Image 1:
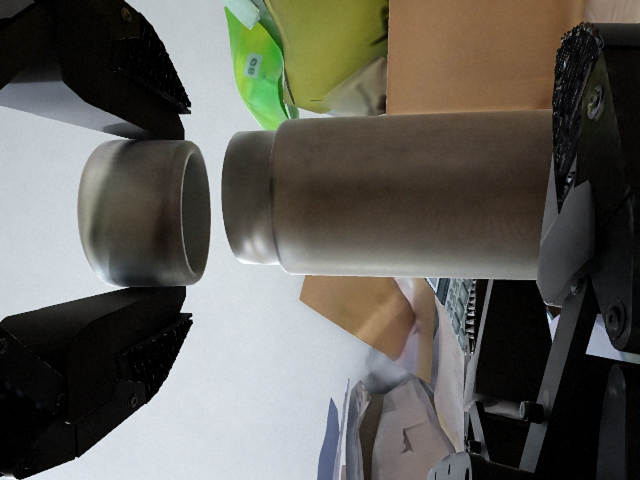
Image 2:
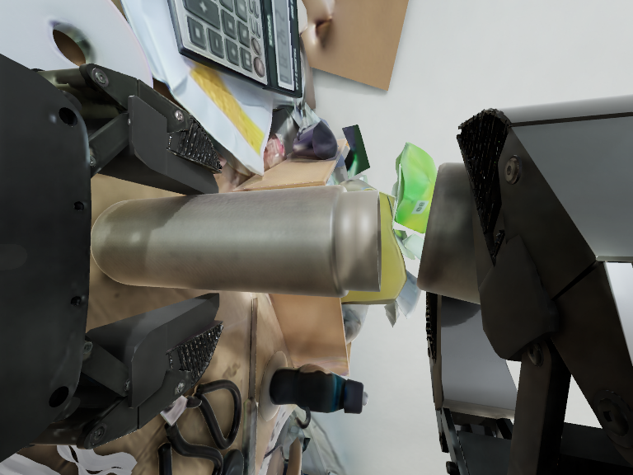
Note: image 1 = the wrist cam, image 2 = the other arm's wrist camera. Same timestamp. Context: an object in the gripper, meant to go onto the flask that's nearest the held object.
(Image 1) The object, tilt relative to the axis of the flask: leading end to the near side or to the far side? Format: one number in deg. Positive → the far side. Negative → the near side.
+13
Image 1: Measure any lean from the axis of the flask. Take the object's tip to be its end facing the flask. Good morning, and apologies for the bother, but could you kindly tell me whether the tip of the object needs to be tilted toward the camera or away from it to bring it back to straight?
Toward
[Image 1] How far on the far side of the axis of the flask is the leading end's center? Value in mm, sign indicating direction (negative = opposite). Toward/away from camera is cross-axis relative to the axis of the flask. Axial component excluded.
+4
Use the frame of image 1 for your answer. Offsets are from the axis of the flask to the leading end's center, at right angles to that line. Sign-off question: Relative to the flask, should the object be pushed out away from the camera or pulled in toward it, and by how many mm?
In toward the camera, 4 mm
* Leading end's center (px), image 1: [197, 213]
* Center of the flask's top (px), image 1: [245, 198]
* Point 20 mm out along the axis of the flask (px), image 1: [200, 199]
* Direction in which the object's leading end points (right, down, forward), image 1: [1.00, 0.00, 0.09]
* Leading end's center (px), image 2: [427, 227]
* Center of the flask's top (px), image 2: [379, 241]
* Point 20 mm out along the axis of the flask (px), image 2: [420, 241]
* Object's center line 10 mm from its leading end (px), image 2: [450, 230]
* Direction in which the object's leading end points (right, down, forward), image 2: [-0.90, -0.17, 0.41]
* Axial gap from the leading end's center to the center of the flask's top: 23 mm
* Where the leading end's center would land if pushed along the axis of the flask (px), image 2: [379, 228]
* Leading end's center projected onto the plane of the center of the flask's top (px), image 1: [249, 213]
